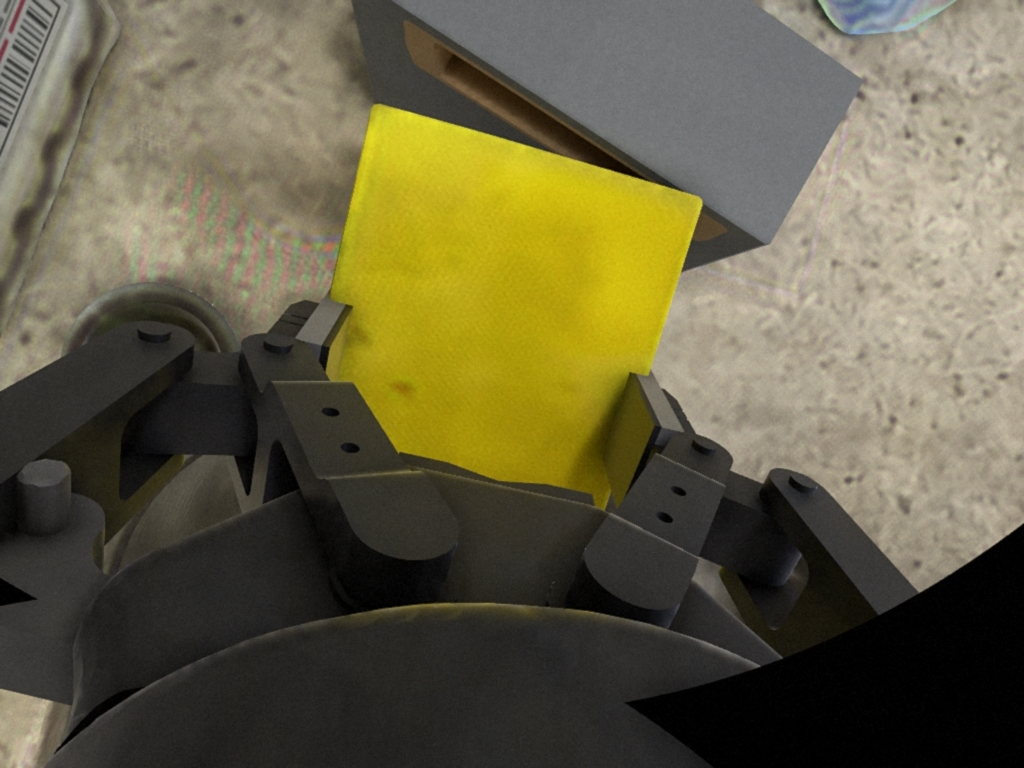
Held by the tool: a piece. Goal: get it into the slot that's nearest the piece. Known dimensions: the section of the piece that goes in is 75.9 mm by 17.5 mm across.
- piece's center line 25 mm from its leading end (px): (513, 262)
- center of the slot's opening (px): (564, 141)
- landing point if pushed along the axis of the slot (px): (570, 104)

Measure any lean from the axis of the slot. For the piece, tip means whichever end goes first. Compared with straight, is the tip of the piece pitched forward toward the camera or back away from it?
The tip is pitched forward toward the camera.

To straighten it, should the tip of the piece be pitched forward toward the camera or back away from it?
The tip should be pitched back away from the camera.

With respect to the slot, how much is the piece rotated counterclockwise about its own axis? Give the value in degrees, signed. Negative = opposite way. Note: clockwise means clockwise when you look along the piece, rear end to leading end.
-4

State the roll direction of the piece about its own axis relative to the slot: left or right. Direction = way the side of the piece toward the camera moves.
right
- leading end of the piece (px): (542, 152)
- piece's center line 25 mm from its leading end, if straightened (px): (486, 248)

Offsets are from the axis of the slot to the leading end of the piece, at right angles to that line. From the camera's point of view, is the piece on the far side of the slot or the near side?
The near side

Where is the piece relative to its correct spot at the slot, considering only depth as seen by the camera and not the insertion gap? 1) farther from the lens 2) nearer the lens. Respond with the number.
2

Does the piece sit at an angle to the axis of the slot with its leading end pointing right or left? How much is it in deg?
16 deg left

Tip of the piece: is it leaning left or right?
Left.
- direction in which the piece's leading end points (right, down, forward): [0.26, -0.93, -0.24]
